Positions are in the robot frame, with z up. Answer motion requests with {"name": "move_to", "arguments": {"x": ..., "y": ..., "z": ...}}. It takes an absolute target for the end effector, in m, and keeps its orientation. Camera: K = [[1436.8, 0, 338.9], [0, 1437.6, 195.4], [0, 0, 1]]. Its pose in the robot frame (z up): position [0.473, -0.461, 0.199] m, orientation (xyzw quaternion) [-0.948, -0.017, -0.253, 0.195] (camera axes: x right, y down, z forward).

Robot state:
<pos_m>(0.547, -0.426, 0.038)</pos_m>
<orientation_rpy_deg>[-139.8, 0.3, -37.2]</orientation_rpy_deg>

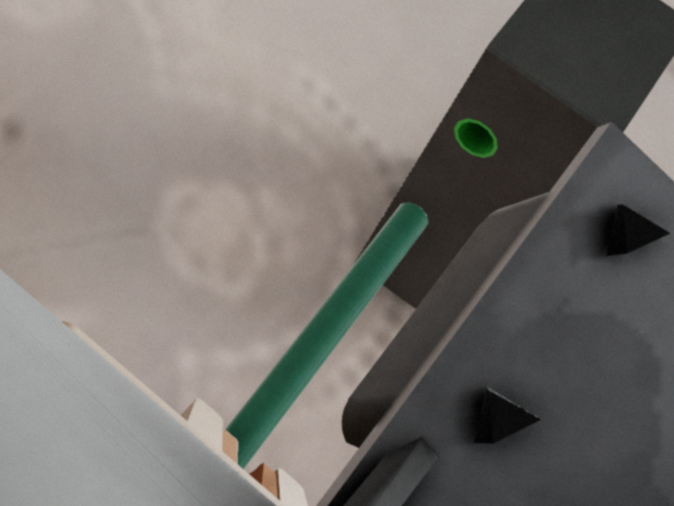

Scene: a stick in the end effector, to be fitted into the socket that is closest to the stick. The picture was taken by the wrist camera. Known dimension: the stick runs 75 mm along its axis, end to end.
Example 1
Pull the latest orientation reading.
[-139.8, 0.3, -37.2]

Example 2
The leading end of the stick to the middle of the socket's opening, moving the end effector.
{"name": "move_to", "arguments": {"x": 0.558, "y": -0.413, "z": 0.040}}
